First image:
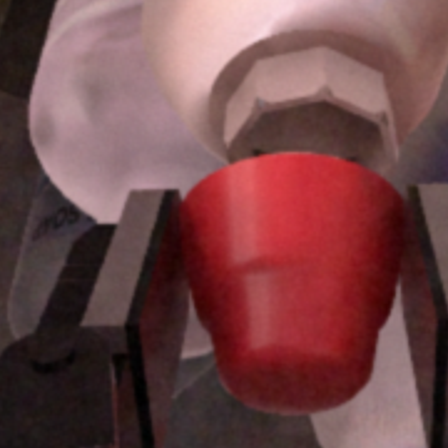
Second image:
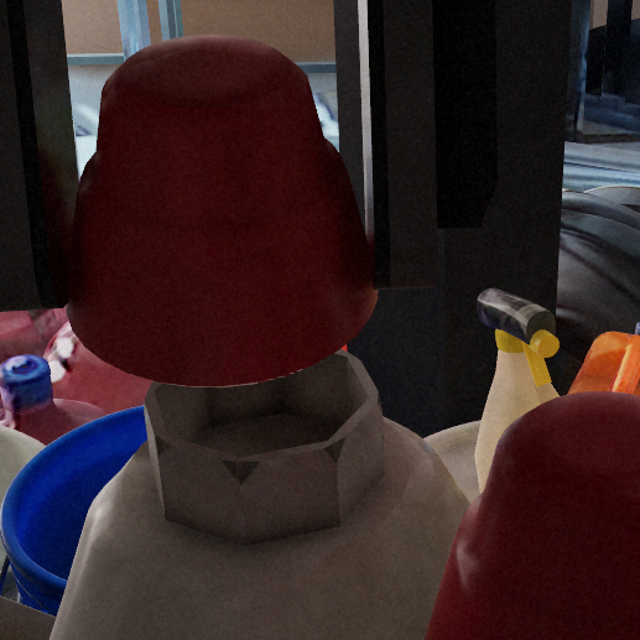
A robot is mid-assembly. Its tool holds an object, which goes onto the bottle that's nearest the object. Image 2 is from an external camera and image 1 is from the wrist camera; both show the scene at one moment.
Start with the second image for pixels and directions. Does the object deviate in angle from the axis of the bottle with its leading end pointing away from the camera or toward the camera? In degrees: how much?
Away, 7 degrees

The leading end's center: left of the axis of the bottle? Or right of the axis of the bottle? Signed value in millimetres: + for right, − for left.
-3.3
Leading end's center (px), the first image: (292, 220)
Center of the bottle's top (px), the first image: (313, 159)
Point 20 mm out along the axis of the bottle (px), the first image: (315, 254)
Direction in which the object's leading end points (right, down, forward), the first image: [-0.03, -0.82, 0.57]
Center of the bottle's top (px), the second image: (262, 393)
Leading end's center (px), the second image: (225, 295)
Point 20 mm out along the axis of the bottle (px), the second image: (250, 242)
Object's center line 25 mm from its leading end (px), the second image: (207, 98)
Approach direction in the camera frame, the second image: [0.00, 0.86, 0.50]
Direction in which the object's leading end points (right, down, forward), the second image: [-0.03, 0.80, 0.61]
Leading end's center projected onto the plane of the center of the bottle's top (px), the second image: (233, 394)
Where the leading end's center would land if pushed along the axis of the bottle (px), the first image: (292, 159)

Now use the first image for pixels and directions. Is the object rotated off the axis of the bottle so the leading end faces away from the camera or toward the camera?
Toward

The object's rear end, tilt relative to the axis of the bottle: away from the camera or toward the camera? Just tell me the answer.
Away
